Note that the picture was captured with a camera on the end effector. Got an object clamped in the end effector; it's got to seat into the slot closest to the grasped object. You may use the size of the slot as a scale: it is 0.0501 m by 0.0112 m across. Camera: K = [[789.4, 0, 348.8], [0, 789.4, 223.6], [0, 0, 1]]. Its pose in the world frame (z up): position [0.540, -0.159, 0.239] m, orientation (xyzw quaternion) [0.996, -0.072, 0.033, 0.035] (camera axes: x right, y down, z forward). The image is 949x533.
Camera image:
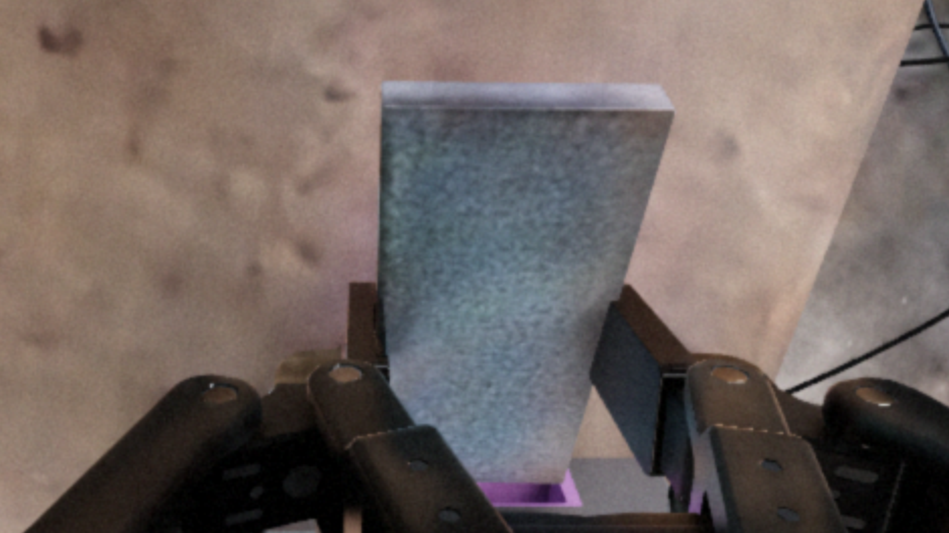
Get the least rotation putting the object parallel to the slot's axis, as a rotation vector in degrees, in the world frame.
[-12, 3, -3]
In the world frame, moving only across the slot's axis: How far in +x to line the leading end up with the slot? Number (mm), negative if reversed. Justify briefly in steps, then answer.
Move right ≈ 0.2 mm, along [0.92, -0.27, 0.27]
Move away from the camera ≈ 0.2 mm, along [0.35, 0.34, -0.87]
x: 0.2 × 0.92 + 0.2 × 0.35 = 0.3 mm
So: 0.3
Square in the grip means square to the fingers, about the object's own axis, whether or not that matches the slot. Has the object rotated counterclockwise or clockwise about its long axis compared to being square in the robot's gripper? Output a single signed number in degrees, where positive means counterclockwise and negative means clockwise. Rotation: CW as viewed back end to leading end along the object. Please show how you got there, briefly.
Across its leading end, its midline runs from (372, 469) to (560, 469)
Square in the fingers, that would run from (372, 468) to (560, 470)
So it's rolled about 0°
So: 0
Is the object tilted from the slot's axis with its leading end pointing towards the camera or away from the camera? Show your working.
If it were straight, the object would be seen about 46° from end-on
It's seen about 33° from end-on
Its back end leans 46 - 33 = 13° towards the camera, so its leading end points away from the camera
So: Away
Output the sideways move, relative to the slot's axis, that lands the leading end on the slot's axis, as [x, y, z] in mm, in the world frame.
[0.2, 0.0, -0.1]
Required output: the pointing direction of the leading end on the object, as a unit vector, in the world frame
[-0.07, -0.80, -0.59]
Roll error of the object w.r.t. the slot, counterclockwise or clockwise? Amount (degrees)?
Clockwise, 2 deg
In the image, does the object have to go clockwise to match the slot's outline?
No.
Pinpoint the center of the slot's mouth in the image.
(464, 486)
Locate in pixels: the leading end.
(466, 469)
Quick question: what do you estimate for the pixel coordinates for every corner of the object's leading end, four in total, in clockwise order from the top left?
(372, 455), (557, 455), (563, 484), (372, 484)
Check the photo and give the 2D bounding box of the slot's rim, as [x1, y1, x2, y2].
[364, 470, 567, 503]
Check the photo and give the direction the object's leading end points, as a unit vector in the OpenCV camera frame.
[0.00, 0.76, 0.65]
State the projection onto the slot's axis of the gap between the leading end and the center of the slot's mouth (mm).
6.0 mm
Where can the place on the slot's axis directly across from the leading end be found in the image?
(467, 469)
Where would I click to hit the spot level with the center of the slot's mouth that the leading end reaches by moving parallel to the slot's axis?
(463, 487)
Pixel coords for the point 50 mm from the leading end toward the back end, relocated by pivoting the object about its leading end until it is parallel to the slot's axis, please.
(492, 301)
